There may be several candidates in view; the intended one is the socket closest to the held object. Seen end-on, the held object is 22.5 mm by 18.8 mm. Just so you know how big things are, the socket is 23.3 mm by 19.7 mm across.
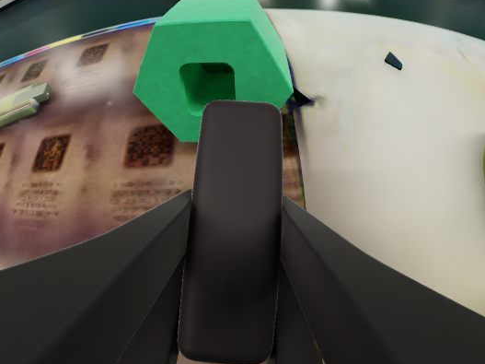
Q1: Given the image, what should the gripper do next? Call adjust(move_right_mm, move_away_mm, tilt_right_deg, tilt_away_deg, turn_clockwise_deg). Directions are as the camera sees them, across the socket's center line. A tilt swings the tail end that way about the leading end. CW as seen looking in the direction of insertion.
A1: adjust(-11.7, 10.6, -5, -21, -4)

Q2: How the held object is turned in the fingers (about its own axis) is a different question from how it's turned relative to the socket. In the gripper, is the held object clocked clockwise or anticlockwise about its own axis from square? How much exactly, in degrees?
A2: 0°
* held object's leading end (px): (241, 118)
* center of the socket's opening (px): (208, 91)
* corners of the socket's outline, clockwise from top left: (176, 63), (233, 62), (236, 116), (187, 115)
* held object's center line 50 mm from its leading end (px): (227, 321)
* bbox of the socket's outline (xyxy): [176, 62, 236, 116]
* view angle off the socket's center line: 34°
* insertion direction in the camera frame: [0.12, -0.72, 0.68]
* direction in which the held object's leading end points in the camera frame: [0.08, -0.92, 0.38]
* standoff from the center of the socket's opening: 25.0 mm
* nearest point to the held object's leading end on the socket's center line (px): (194, 138)
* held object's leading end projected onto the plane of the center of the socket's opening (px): (245, 72)
